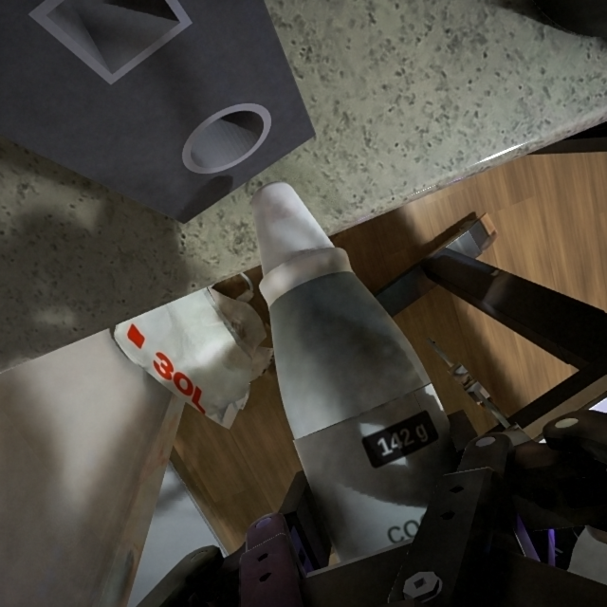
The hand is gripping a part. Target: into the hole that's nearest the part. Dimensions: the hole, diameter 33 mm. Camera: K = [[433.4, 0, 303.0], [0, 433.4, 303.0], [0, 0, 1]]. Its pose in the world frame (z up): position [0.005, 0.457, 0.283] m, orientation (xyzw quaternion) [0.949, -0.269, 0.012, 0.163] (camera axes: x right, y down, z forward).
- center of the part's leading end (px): (269, 191)
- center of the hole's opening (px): (228, 141)
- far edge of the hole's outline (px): (238, 158)
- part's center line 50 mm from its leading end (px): (314, 299)
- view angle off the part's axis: 61°
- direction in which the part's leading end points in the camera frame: [-0.37, -0.90, 0.25]
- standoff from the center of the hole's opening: 24 mm
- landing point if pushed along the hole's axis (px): (241, 143)

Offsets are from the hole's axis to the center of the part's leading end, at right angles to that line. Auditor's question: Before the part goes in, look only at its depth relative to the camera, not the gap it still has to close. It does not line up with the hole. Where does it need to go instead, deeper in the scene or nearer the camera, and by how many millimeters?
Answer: Nearer the camera, 7 mm

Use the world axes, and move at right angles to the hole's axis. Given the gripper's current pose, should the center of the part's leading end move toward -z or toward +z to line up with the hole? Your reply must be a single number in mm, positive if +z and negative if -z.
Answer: +6

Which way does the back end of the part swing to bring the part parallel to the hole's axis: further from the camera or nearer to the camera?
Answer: further

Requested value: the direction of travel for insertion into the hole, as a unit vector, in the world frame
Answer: [0.00, 0.90, -0.44]

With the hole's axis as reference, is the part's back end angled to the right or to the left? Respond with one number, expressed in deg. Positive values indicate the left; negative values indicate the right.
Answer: +8

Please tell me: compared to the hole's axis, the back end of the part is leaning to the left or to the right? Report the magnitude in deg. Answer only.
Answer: left, 8°

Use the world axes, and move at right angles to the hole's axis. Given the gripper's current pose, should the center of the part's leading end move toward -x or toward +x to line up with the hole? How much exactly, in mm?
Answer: -x, 4 mm

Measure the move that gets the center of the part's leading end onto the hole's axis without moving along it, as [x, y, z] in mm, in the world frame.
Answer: [-4.0, 3.1, 6.3]
